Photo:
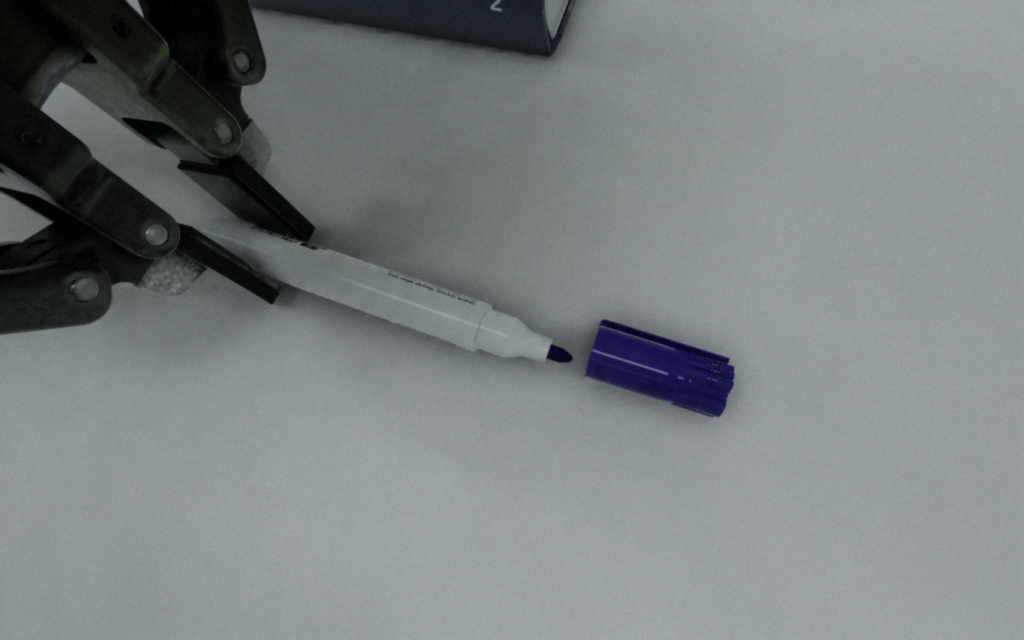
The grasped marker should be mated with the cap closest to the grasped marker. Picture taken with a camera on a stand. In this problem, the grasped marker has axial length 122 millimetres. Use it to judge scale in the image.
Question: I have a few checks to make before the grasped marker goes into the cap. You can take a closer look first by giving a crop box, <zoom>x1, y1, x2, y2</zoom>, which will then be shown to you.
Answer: <zoom>470, 300, 610, 440</zoom>
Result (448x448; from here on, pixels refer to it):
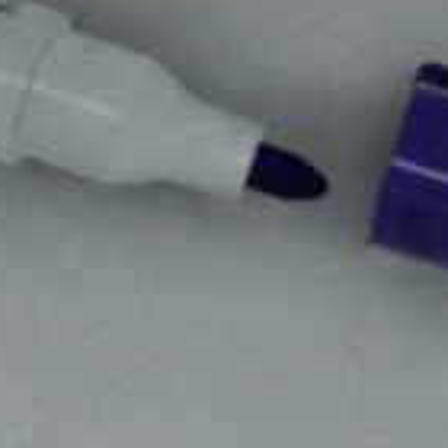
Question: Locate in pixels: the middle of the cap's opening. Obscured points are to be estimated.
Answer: [390, 163]
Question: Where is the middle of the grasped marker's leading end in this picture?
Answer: [328, 190]
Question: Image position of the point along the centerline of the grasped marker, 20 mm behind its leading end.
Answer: [125, 119]
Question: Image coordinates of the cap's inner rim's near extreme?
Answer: [389, 162]
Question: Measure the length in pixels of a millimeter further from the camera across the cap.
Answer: 0.3
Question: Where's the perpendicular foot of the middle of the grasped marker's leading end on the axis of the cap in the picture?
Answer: [340, 148]
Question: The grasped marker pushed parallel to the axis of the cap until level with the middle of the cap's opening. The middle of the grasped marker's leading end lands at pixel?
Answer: [378, 206]
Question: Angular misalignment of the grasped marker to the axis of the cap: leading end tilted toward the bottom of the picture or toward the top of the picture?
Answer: Down
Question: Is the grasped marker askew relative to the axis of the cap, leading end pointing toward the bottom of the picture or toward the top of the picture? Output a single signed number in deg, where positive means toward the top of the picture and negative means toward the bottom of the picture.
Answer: -2
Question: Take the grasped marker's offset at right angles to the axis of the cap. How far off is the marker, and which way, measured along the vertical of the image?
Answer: 4.1 mm toward the bottom
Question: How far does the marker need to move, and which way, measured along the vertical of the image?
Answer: 4.1 mm toward the top
